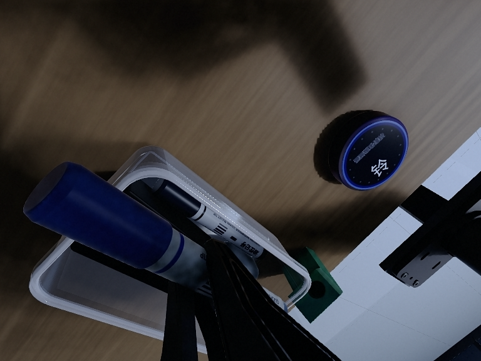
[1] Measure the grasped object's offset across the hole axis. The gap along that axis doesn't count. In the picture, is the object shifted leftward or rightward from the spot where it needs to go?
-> It's shifted leftward.
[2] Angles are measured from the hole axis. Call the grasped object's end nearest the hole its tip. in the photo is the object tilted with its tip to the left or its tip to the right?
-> right
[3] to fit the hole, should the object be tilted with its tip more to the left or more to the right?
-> left
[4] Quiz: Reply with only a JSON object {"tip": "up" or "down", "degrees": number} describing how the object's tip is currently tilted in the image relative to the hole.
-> {"tip": "down", "degrees": 21}
